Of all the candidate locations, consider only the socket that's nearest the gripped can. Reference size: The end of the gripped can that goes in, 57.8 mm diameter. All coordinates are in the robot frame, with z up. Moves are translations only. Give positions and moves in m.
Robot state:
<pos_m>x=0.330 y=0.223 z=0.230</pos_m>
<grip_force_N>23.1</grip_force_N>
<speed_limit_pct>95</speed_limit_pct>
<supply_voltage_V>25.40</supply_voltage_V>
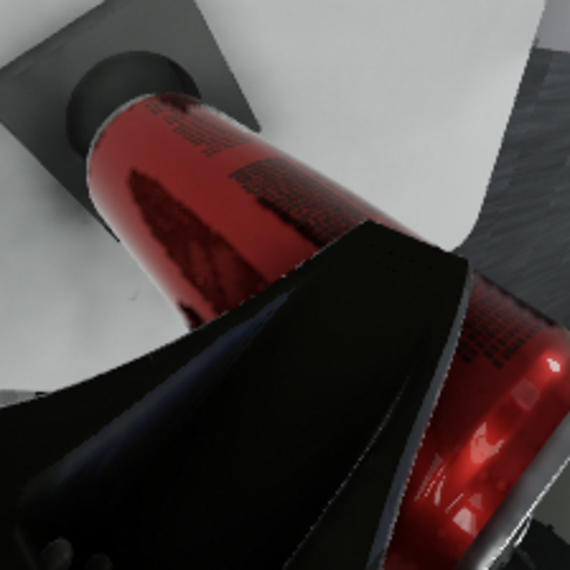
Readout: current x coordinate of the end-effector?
0.330 m
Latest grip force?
23.1 N
